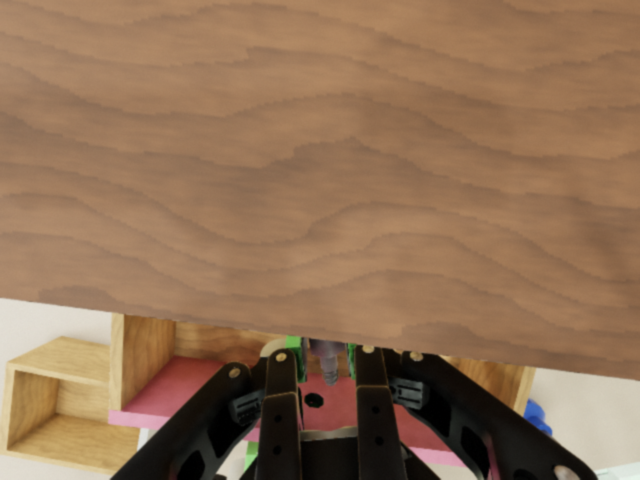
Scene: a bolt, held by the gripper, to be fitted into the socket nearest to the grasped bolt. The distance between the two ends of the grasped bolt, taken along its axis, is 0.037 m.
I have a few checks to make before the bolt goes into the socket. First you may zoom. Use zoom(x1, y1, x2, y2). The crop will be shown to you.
zoom(260, 320, 380, 440)
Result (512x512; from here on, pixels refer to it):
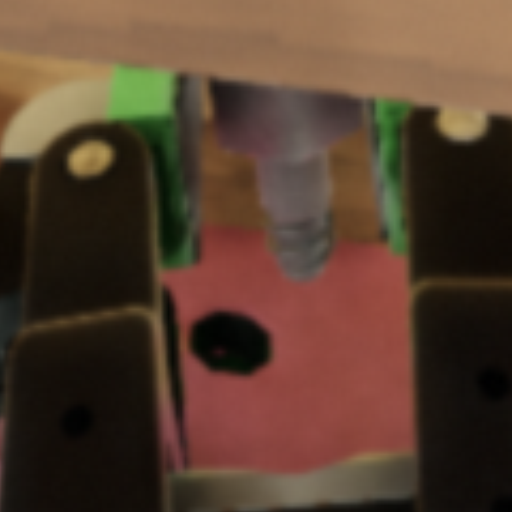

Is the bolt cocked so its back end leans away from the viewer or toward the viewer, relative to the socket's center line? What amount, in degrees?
3° toward

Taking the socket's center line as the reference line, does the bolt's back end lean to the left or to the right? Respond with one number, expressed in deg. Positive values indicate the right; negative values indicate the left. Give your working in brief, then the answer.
Leading end at (304, 270)
20 mm back along its center line: (289, 138)
If it were straight, that would be at (324, 138)
The difference has a component of 35.1 px to the left
At about 7.37 px/mm, that's 35.1 / 7.37 = 4.8 mm
Its back end leans asin(4.8 / 20) = 14° that way, so its leading end points to the right
Answer: -14

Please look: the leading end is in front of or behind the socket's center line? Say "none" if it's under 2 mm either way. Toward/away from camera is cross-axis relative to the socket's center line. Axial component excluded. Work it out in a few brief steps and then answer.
Leading end at (304, 270), socket at (231, 337)
Gap along the axis ≈ 9.0 mm
Pushed straight in, it lands at (294, 328)
Its miss has a component of 22.3 px away from the viewer
Scale that way ≈ 5.25 px/mm
Offset = 22.3 / 5.25 = 4.2 mm
Answer: behind

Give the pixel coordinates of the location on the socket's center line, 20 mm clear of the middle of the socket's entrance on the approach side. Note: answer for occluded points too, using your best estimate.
(251, 204)

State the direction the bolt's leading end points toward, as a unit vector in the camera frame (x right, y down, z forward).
[0.11, 0.98, 0.16]
